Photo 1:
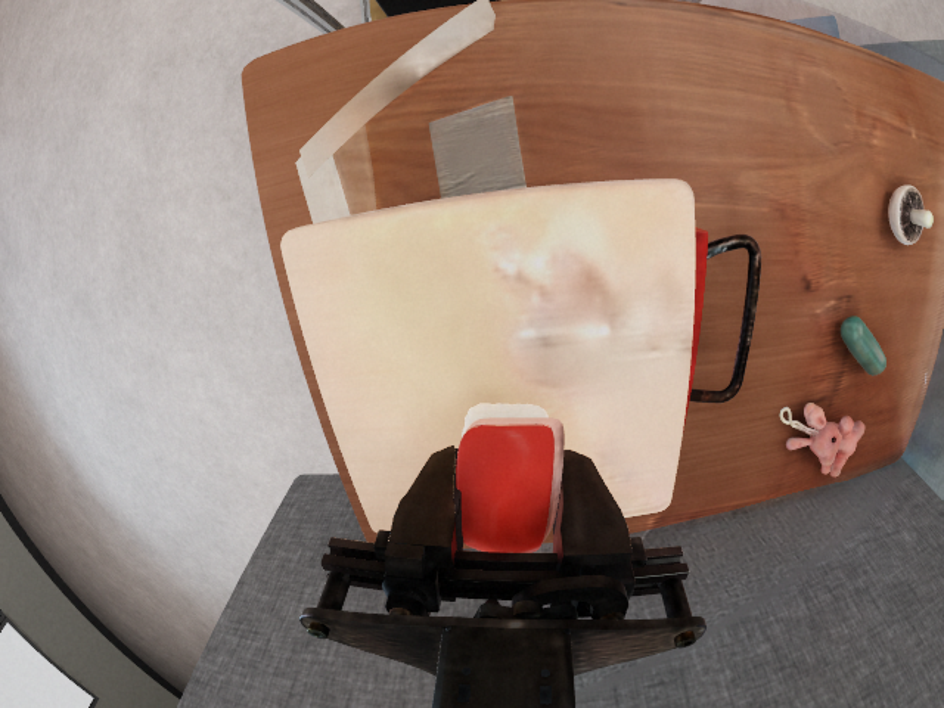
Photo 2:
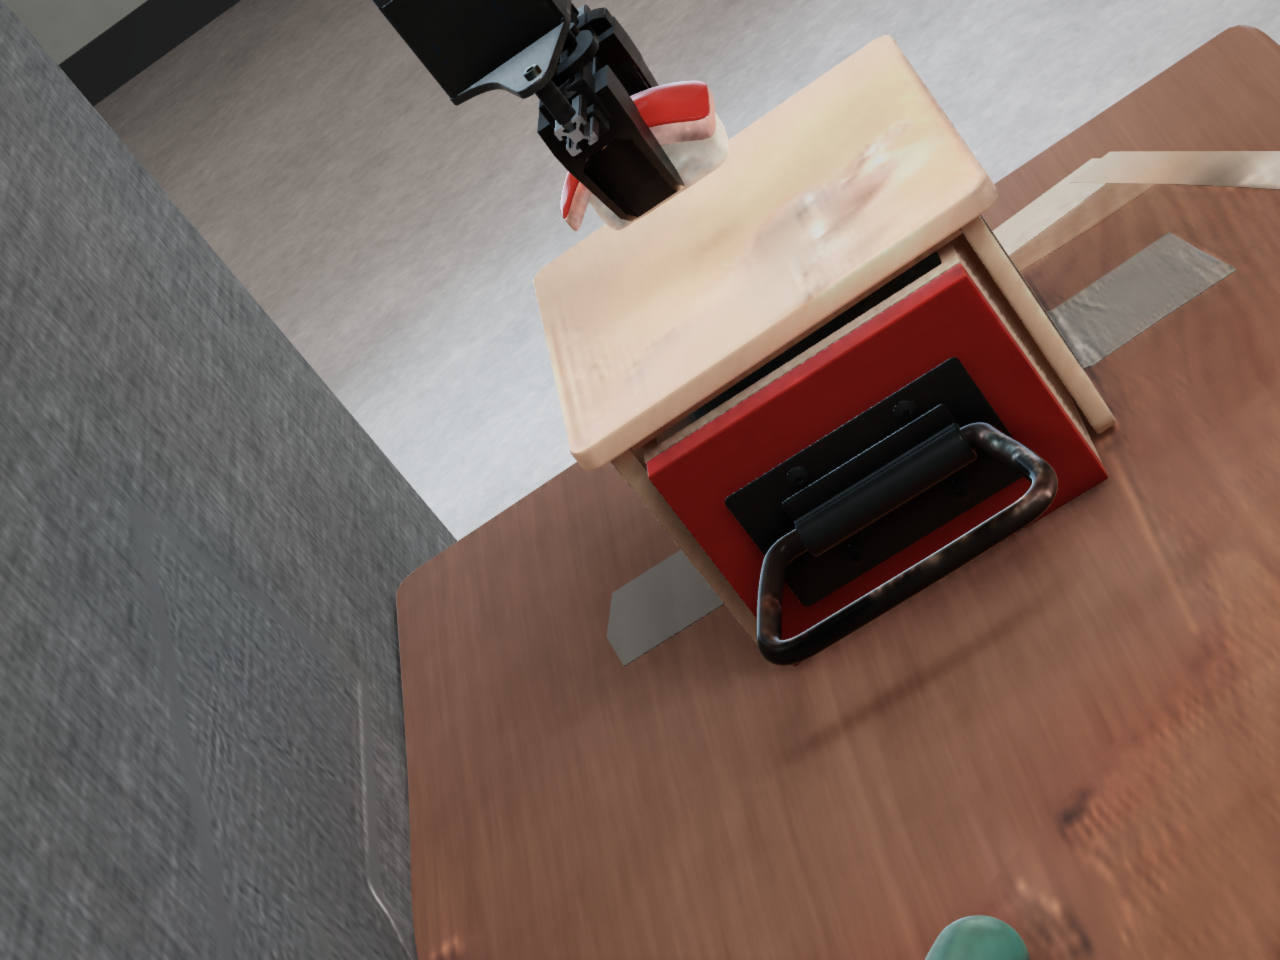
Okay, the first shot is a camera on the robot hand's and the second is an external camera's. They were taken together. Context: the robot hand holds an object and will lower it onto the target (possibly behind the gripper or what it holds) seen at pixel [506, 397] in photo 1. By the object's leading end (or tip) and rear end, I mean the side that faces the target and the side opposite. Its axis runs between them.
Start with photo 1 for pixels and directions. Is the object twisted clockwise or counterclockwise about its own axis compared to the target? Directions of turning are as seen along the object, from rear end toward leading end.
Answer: clockwise
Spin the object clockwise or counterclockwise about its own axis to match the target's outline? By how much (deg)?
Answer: counterclockwise, 7°
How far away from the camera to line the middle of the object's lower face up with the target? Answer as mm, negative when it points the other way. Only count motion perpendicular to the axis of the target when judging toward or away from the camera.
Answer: -9
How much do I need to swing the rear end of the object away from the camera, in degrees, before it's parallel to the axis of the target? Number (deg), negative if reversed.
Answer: -1
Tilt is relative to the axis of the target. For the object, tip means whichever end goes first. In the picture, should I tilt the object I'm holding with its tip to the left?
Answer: Yes
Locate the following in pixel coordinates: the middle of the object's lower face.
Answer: (506, 458)
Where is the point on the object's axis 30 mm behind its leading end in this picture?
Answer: (504, 521)
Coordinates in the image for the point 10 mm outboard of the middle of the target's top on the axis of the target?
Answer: (507, 411)
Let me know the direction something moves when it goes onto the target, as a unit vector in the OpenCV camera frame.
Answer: [0.05, -0.41, 0.91]
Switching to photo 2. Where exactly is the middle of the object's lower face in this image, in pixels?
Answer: (671, 183)
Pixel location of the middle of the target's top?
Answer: (738, 231)
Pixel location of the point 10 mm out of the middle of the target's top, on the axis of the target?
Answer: (722, 208)
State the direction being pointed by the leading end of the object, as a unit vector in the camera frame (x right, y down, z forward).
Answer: [0.58, 0.71, 0.40]
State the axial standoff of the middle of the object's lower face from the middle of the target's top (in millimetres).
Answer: 27 mm
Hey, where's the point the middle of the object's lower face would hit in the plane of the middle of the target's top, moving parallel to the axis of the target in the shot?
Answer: (715, 244)
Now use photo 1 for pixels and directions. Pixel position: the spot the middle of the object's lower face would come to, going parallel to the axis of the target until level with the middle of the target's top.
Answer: (504, 417)
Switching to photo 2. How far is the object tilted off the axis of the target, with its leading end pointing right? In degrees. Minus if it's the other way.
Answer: +1
